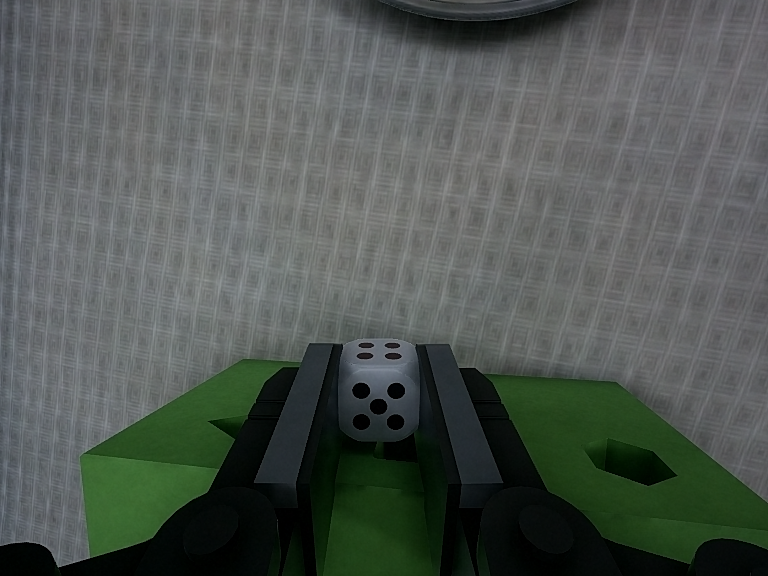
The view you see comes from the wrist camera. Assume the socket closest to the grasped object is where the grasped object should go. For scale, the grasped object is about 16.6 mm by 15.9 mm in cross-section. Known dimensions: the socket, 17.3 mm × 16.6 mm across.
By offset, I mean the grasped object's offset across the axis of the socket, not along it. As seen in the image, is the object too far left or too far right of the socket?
Too far left
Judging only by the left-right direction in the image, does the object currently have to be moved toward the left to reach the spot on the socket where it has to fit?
No
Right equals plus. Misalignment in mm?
-8.5 mm
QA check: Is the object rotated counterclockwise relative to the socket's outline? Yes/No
Yes
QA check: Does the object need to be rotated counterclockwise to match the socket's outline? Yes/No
No
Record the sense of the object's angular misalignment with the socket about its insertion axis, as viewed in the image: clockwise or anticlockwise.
anticlockwise
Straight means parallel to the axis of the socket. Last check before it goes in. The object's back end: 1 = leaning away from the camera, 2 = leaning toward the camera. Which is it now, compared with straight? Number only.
2
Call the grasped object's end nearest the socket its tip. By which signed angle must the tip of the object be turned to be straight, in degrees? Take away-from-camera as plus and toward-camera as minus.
-5.4°
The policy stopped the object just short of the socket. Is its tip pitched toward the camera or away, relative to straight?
Its tip is pitched away from the camera.
